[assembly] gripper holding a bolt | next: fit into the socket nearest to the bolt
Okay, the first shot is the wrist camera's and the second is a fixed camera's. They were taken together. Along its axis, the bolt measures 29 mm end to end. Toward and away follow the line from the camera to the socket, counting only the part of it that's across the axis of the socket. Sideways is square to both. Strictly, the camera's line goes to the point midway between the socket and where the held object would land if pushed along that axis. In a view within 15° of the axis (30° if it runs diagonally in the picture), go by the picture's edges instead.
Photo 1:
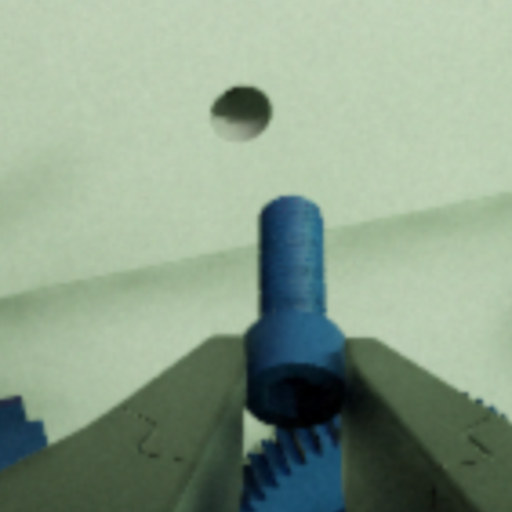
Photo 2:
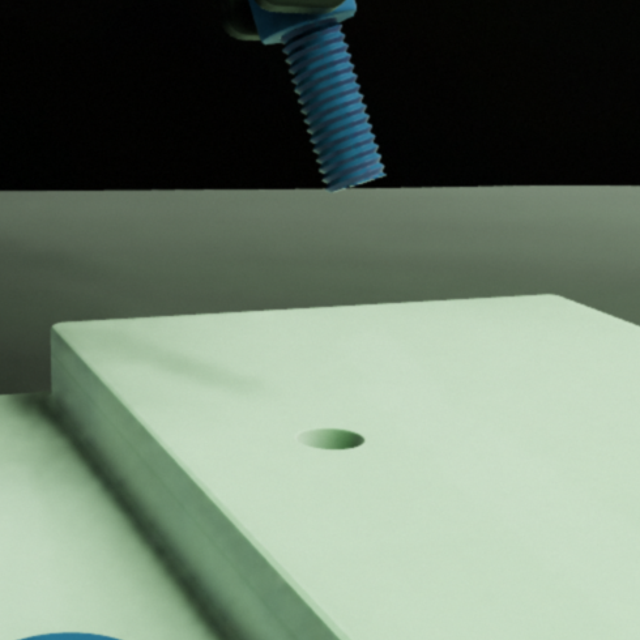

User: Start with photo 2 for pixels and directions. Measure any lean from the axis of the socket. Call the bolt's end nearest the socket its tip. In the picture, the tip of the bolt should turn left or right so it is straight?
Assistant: left
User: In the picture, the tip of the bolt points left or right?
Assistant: right
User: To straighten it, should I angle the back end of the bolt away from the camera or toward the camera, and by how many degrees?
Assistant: Toward the camera, 8 degrees
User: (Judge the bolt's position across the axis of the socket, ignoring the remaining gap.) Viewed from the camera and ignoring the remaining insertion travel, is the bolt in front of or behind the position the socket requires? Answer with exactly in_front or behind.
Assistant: behind
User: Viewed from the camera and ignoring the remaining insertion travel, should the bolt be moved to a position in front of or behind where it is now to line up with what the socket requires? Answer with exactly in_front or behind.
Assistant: in_front
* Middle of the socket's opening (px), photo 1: (240, 115)
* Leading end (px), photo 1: (290, 217)
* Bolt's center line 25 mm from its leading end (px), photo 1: (295, 373)
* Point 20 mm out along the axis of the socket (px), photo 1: (277, 182)
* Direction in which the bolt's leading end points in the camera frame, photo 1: [-0.01, -0.72, 0.69]
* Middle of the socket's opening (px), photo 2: (330, 437)
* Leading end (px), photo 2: (356, 184)
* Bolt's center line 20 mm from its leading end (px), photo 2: (311, 31)
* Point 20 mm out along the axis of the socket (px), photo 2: (337, 292)
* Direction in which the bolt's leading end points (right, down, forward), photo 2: [0.30, 0.94, 0.15]
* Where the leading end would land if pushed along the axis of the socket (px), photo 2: (343, 432)
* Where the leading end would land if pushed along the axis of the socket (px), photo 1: (226, 100)
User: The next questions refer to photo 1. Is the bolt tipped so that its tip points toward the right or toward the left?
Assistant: Its tip points toward the right.
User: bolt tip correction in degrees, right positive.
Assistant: -19
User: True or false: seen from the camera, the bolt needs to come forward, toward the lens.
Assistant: False
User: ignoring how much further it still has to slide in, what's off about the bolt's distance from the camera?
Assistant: it's too close
